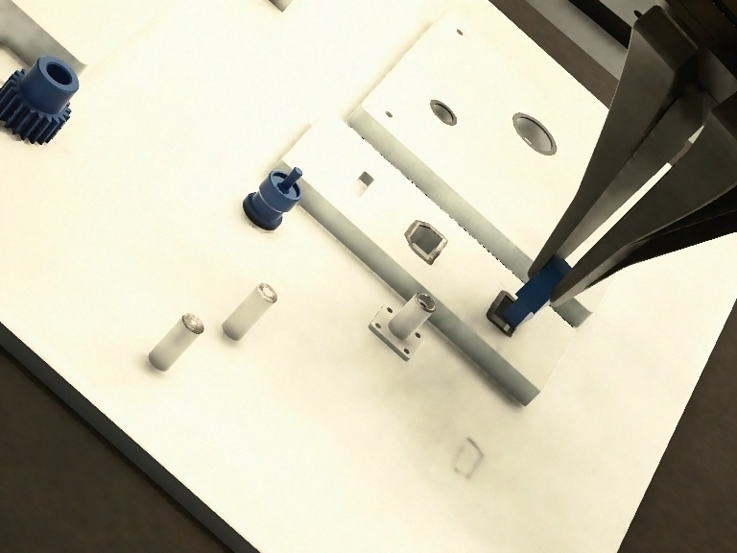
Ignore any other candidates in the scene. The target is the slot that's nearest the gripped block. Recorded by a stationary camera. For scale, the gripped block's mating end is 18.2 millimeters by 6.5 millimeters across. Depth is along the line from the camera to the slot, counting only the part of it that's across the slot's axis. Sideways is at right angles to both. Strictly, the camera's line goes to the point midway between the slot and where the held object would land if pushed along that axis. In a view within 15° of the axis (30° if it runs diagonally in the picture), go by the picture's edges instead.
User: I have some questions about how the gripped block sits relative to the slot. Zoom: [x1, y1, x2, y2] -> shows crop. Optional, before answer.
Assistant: [470, 240, 600, 370]
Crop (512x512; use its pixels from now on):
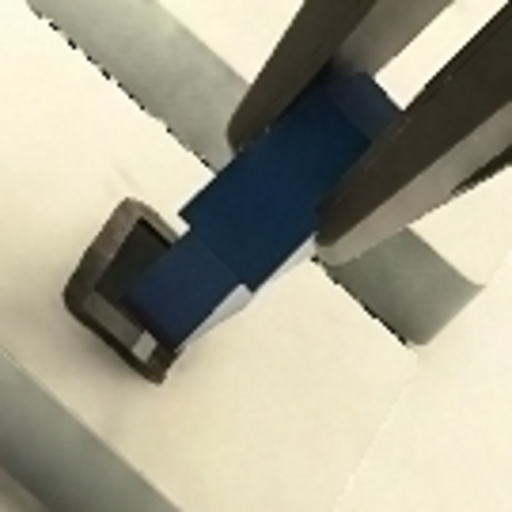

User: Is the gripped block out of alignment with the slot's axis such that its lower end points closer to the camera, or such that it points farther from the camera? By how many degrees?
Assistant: Closer, 4°

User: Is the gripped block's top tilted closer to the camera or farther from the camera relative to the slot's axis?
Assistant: Farther

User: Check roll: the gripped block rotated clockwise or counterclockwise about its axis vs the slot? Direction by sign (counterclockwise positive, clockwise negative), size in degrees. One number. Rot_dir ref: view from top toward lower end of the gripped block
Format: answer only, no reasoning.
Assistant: -12

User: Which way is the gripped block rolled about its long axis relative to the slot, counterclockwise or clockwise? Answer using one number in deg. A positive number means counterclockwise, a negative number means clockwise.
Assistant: -12

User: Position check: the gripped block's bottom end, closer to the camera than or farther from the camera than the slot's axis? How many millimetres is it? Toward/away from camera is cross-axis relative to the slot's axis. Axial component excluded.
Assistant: Closer, 0.9 mm

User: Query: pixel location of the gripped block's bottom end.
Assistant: (182, 303)

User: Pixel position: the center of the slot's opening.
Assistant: (142, 289)

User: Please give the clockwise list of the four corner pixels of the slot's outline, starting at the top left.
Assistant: (139, 214), (204, 272), (146, 365), (80, 305)

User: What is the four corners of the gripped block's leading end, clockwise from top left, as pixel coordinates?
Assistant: (117, 300), (194, 252), (246, 307), (170, 356)

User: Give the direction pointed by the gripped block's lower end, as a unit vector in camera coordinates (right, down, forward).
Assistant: [-0.61, 0.66, 0.44]

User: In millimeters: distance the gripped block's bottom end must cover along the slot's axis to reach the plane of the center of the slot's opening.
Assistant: 2.2 mm
